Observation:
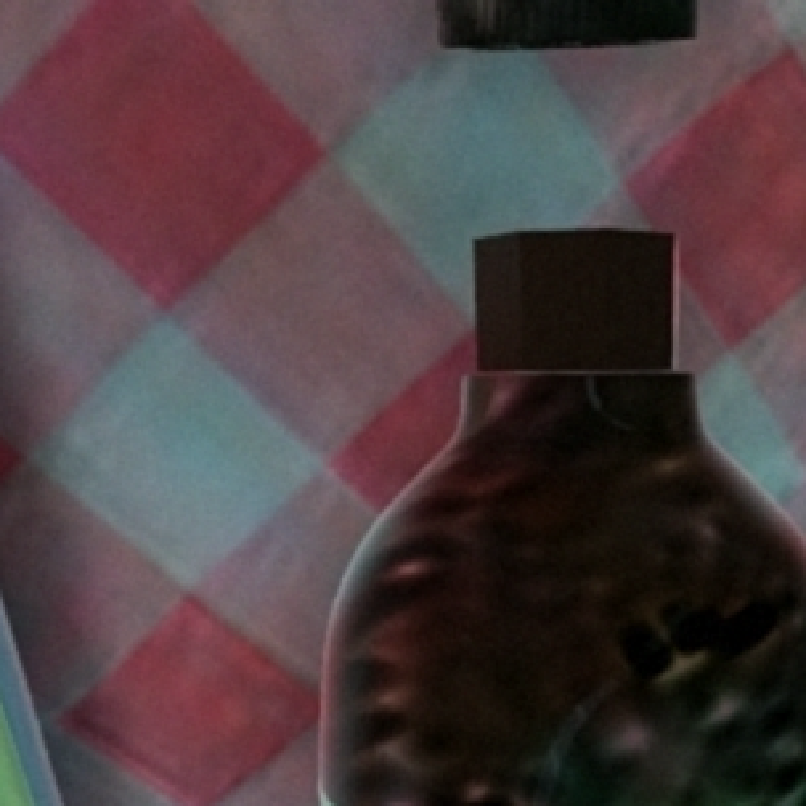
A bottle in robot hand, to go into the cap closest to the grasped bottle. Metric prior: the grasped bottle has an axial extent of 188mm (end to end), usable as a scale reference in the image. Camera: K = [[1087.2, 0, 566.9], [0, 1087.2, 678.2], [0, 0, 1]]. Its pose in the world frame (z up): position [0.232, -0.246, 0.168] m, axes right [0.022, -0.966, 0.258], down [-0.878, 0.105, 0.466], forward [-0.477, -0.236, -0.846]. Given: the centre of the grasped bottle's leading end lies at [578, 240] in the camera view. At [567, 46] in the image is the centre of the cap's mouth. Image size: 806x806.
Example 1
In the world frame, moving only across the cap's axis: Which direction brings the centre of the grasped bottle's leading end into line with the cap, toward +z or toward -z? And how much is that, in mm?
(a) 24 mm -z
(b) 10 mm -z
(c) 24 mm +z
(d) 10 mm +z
b
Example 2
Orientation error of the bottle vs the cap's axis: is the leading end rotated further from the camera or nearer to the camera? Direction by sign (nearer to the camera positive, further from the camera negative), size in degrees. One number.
-13
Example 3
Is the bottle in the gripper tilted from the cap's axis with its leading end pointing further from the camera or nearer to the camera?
further
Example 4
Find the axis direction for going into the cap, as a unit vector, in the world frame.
[1.00, 0.06, 0.00]
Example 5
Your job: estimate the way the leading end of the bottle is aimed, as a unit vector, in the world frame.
[0.98, -0.02, -0.22]
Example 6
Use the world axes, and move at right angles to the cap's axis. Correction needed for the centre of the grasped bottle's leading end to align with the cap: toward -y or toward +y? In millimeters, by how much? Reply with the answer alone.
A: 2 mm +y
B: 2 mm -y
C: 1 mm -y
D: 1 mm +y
B
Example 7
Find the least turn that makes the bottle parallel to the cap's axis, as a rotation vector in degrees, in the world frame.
[1, -13, 4]
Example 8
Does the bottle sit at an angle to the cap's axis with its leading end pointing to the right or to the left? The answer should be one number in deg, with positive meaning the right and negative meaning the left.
1
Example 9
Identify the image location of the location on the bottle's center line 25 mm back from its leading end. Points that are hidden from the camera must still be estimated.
[581, 470]
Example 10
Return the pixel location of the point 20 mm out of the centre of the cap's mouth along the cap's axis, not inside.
[573, 240]
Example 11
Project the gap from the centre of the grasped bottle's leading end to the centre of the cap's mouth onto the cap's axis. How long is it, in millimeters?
19 mm
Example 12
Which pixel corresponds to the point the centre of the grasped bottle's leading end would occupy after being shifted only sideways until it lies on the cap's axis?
[573, 228]
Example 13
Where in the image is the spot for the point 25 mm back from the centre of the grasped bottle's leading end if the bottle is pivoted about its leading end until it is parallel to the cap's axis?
[584, 460]
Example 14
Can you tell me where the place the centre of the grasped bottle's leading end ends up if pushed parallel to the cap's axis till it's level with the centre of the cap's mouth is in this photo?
[572, 44]
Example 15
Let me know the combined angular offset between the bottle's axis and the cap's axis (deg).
13°
